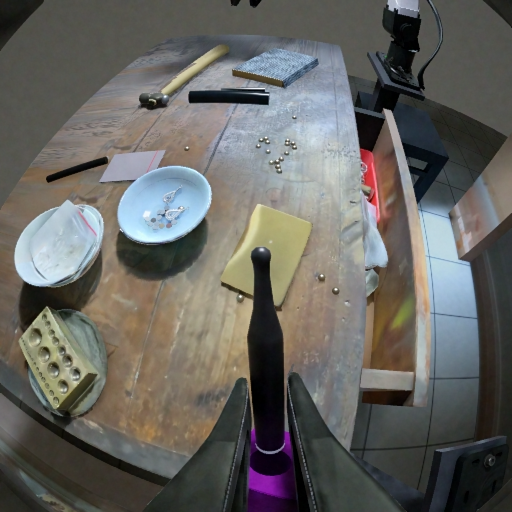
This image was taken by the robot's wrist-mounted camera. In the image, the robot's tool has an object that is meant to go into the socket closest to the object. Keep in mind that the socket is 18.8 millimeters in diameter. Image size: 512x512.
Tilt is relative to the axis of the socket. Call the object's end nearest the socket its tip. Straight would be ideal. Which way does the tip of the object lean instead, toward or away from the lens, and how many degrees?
Away from the lens, 8°
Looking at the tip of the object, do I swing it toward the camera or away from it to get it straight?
Toward
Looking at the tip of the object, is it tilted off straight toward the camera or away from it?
Away
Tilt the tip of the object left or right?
Left
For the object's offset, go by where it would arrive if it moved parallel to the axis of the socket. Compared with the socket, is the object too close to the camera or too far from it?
Too far
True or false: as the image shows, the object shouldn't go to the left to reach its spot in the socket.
True
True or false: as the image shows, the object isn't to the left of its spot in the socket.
False
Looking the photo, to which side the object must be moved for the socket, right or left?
Right
